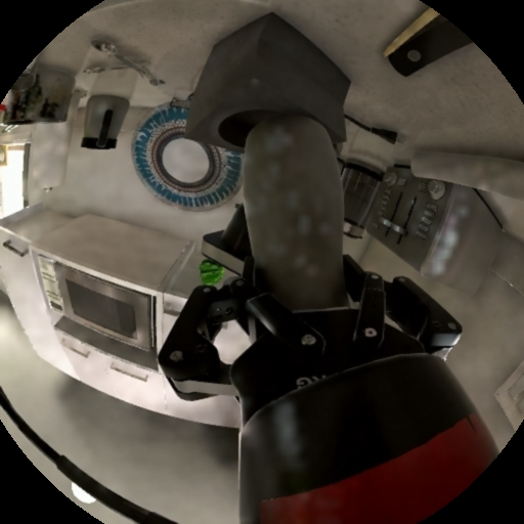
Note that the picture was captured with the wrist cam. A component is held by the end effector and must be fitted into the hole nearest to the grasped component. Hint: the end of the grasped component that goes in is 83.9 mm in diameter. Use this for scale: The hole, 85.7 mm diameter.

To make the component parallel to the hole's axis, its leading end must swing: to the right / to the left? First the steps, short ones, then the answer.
Leading end at (287, 142)
50 mm back along its center line: (292, 186)
If it were straight, that would be at (286, 191)
The difference has a component of 4.4 px to the right
At about 1.13 px/mm, that's 4.4 / 1.13 = 3.9 mm
Its back end leans asin(3.9 / 50) = 4° that way, so its leading end points to the left
Answer: right
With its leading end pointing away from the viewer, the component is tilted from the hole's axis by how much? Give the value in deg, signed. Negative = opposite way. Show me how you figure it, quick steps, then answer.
If it were straight, the component would be seen about 64° from end-on
It's seen about 50° from end-on
Its back end leans 64 - 50 = 14° toward the viewer, so its leading end points away from the viewer
Answer: 14
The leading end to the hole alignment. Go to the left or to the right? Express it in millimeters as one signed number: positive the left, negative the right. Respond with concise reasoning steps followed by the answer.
Leading end at (287, 142), hole at (261, 133)
Gap along the axis ≈ 10.8 mm
Pushed straight in, it lands at (287, 132)
Its miss has a component of 25.9 px to the right
Scale that way ≈ 1.03 px/mm
Offset = 25.9 / 1.03 = 25.1 mm
Answer: 25.1
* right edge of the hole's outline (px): (305, 135)
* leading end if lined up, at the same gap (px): (261, 142)
